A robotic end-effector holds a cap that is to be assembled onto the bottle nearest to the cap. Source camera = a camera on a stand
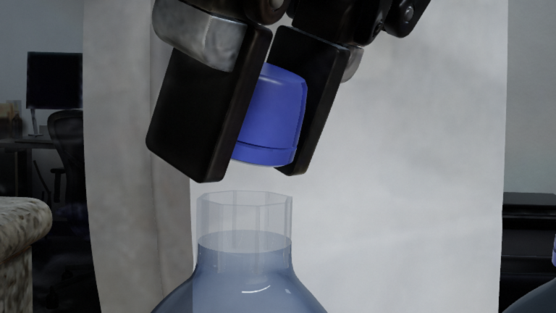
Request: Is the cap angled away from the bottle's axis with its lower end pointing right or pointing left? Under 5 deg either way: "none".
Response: left
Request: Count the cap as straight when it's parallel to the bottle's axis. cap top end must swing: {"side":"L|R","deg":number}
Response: {"side":"L","deg":15}
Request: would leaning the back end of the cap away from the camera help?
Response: yes
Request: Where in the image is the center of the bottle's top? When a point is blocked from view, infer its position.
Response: (246, 197)
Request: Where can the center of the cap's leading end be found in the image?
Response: (234, 144)
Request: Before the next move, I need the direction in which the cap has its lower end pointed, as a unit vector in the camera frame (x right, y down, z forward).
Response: [-0.29, 0.92, 0.26]
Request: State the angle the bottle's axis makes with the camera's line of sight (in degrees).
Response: 81
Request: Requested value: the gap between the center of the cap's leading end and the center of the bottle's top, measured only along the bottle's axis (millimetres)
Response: 14.0
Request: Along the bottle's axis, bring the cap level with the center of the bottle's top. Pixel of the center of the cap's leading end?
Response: (233, 197)
